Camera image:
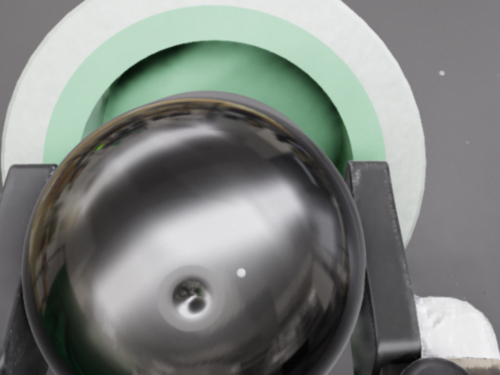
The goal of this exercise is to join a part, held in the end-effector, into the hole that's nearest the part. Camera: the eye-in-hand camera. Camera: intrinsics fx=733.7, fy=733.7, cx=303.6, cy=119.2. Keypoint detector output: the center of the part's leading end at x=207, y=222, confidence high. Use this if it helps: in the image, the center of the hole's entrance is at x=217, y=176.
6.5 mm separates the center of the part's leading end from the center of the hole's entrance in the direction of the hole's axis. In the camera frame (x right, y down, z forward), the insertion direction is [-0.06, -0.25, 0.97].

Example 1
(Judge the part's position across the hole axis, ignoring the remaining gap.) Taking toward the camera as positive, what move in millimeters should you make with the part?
7.7 mm

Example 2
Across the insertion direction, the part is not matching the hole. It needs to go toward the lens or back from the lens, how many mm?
Toward the lens, 7.7 mm.

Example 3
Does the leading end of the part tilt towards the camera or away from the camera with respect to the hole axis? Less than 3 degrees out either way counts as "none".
away

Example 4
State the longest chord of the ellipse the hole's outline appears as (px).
276

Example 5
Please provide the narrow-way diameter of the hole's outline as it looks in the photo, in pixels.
259

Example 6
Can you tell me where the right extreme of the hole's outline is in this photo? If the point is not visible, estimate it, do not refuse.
x=351, y=197

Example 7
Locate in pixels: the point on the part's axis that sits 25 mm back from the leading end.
x=202, y=250

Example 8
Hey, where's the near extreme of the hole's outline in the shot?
x=239, y=42

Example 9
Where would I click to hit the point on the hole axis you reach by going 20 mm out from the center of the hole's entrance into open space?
x=211, y=212

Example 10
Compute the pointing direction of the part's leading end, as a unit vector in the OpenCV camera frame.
[-0.09, -0.05, 0.99]

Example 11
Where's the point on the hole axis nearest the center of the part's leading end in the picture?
x=215, y=187

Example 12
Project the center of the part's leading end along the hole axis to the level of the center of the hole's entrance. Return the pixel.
x=209, y=210
